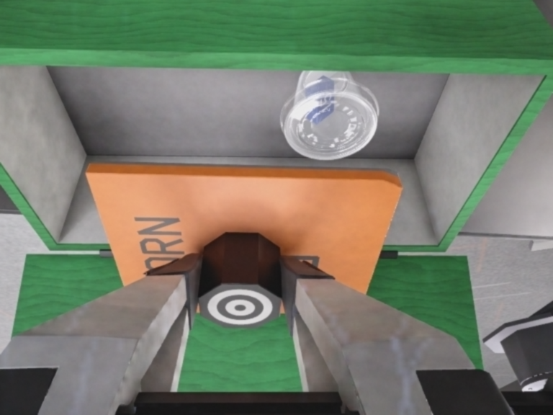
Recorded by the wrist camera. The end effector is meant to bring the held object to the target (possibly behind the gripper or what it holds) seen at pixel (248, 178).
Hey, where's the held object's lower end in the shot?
[248, 240]

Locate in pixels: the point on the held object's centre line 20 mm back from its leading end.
[246, 283]

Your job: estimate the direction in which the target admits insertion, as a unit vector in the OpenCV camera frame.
[-0.02, -0.80, 0.60]

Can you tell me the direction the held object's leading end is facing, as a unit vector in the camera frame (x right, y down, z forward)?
[-0.02, -0.71, 0.70]

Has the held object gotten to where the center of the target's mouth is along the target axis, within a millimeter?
no

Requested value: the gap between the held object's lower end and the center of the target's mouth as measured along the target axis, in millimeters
30.3

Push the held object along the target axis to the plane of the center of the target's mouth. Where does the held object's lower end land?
[249, 181]

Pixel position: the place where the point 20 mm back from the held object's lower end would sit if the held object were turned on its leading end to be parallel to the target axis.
[246, 287]

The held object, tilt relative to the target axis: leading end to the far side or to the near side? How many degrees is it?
8° to the far side

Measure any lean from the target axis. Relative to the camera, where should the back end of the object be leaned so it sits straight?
Away from the camera

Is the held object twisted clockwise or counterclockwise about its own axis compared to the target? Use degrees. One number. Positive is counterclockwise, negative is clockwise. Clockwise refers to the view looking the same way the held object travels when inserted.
-1

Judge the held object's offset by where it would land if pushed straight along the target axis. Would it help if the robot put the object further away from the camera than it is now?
No

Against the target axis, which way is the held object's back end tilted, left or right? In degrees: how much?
0°

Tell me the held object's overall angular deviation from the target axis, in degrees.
8
